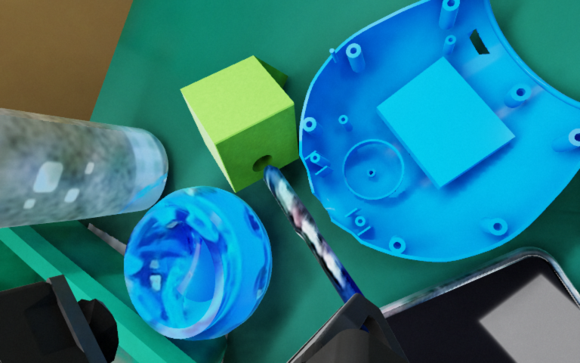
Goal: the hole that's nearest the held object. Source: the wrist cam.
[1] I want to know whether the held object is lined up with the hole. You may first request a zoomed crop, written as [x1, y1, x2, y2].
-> [230, 120, 330, 220]
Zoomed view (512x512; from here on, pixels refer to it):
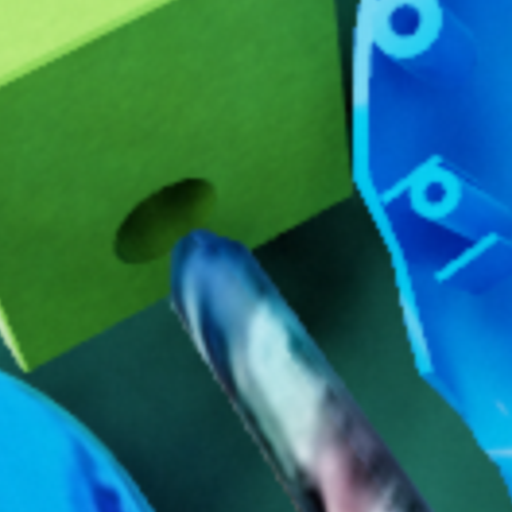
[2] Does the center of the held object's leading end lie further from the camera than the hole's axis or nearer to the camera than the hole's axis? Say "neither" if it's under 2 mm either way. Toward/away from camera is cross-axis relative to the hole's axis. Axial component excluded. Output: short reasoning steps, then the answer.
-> Leading end at (189,245), hole at (165,221)
Gap along the axis ≈ 2.6 mm
Pushed straight in, it lands at (179,231)
Its miss has a component of 16.1 px further from the camera
Scale that way ≈ 4.21 px/mm
Offset = 16.1 / 4.21 = 3.8 mm
=> Further
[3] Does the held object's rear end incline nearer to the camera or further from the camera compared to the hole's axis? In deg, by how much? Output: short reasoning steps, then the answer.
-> If it were straight, the held object would be seen about 58° from end-on
It's seen about 52° from end-on
Its rear end leans 58 - 52 = 6° nearer to the camera, so its leading end points further from the camera
=> 6 degrees nearer
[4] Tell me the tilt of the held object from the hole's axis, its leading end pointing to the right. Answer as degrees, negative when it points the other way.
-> +1
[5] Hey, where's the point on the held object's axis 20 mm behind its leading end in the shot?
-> (260,353)
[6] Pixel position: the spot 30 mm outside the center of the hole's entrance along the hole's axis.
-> (285,395)
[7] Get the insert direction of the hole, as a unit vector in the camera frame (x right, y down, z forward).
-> [-0.52, -0.72, 0.47]
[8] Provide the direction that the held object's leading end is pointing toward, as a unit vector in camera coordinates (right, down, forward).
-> [-0.47, -0.68, 0.56]
